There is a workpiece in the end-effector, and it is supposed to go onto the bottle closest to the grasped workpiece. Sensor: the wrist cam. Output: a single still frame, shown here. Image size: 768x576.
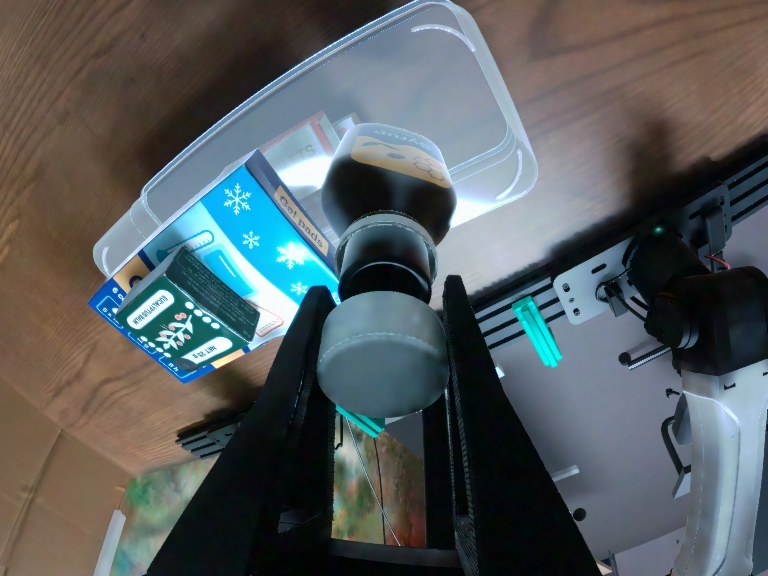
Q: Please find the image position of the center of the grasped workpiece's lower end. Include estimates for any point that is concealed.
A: (383, 339)
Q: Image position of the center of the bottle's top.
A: (384, 294)
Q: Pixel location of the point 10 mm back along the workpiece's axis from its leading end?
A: (382, 369)
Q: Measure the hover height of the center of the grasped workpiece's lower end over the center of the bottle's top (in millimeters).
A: 11.4 mm
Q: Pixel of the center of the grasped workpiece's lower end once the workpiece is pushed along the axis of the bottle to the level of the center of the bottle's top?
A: (384, 309)
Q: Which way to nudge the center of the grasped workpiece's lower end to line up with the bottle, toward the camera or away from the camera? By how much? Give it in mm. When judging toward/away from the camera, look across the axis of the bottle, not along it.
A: toward, 5.2 mm
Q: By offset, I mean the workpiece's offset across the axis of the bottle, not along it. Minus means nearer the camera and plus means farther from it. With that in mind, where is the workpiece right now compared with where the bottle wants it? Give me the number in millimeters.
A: +5.2 mm
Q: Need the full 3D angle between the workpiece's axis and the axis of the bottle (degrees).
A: 1 degree
